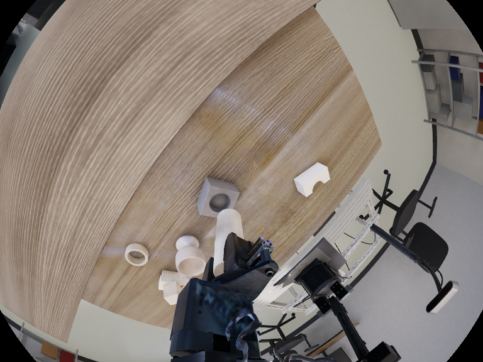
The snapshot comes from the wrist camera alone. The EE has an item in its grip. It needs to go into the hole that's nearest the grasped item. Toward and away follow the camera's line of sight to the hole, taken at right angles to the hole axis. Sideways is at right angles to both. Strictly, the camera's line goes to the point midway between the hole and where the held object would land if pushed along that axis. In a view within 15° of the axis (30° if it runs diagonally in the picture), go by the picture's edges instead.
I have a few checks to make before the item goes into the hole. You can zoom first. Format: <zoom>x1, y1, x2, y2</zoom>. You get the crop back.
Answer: <zoom>180, 160, 280, 260</zoom>
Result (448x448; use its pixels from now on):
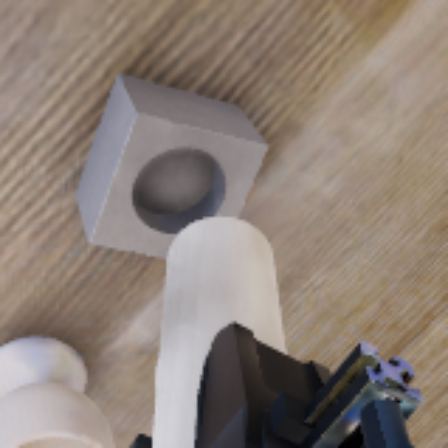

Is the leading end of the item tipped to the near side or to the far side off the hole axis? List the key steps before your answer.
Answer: Leading end at x=220, y=263
30 mm back along its center line: x=222, y=323
If it were straight, that would be at x=253, y=325
The difference has a component of 13.4 px to the near side
At about 2.95 px/mm, that's 13.4 / 2.95 = 4.5 mm
Its tail end leans asin(4.5 / 30) = 9° that way, so its leading end points to the far side
Answer: far side

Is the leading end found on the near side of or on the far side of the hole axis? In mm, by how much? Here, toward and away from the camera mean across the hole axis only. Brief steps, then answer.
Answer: Leading end at x=220, y=263, hole at x=179, y=191
Gap along the axis ≈ 38.3 mm
Pushed straight in, it lands at x=187, y=199
Its miss has a component of 9.7 px to the far side
Scale that way ≈ 2.66 px/mm
Offset = 9.7 / 2.66 = 3.6 mm
Answer: far side, 3.6 mm

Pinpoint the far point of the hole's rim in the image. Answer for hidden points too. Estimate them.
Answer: x=198, y=227

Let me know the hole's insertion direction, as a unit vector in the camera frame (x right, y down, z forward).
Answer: [-0.33, -0.37, 0.87]
